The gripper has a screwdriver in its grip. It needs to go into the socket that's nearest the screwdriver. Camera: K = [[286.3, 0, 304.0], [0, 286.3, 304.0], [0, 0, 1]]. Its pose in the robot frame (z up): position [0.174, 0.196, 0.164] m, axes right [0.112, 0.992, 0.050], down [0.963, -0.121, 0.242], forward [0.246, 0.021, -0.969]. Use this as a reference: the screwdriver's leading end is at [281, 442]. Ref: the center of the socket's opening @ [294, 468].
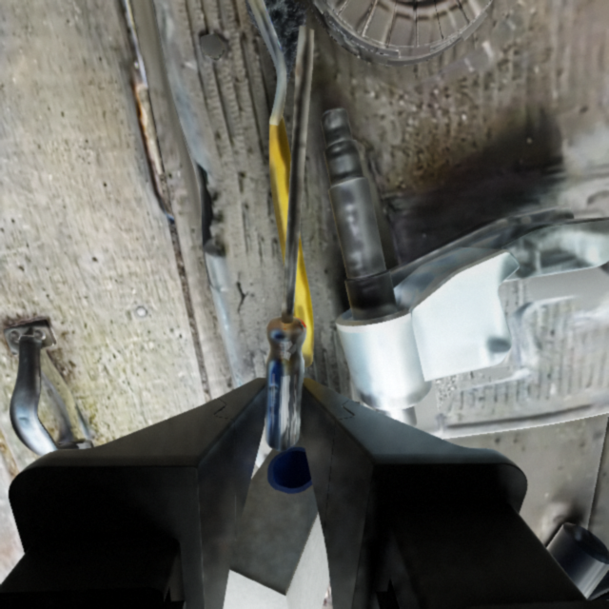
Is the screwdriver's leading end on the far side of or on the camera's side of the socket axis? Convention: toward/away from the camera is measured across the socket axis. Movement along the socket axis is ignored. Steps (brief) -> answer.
Leading end at [281, 442], socket at [294, 468]
Gap along the axis ≈ 12.5 mm
Pushed straight in, it lands at [285, 466]
Its miss has a component of 4.0 px away from the camera
Scale that way ≈ 1.79 px/mm
Offset = 4.0 / 1.79 = 2.2 mm
Answer: far side
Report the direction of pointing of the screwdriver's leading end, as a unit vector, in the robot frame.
[0.98, -0.18, -0.11]
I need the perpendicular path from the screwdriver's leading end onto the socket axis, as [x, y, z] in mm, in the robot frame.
[0.0, 4.2, 1.8]
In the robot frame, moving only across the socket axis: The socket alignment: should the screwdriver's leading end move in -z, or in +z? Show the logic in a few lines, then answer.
Move right ≈ 4.0 mm, along [0.00, 0.99, -0.12]
Move away from the camera ≈ -2.2 mm, along [0.00, -0.12, -0.99]
z: 4.0 × -0.12 + -2.2 × -0.99 = 1.7 mm
Answer: +z
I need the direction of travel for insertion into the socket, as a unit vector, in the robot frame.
[1.00, 0.00, 0.00]
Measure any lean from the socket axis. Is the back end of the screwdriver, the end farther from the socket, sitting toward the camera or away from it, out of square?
Toward the camera
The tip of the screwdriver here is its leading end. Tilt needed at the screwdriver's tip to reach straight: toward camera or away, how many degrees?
Toward, 8°
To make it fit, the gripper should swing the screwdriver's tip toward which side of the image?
Right
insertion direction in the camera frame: [0.11, 0.96, 0.25]
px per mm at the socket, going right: 2.3
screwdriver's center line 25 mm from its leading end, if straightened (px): [273, 390]
